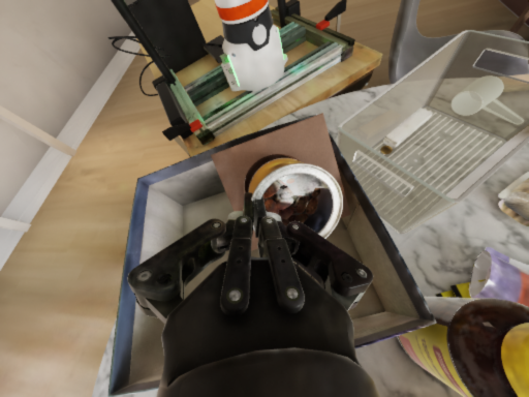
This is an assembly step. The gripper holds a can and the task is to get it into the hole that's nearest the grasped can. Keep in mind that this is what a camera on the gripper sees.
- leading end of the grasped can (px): (283, 193)
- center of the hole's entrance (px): (278, 189)
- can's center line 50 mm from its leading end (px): (295, 207)
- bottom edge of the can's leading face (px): (281, 224)
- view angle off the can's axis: 22°

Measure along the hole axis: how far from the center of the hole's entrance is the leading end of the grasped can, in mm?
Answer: Unclear from nearly end-on: roughly 3 to 27 mm. A side view would settle it.

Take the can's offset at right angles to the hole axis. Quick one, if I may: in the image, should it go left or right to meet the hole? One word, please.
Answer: left

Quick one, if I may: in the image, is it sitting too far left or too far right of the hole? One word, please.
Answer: right

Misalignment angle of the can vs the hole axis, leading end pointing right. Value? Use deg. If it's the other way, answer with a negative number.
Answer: -5

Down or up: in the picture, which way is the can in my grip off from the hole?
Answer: down

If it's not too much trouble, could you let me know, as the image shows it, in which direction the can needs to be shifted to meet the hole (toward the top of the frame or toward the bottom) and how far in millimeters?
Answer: Toward the top of the frame, 3.8 mm

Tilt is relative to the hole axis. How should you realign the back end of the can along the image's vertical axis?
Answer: Tilt it up
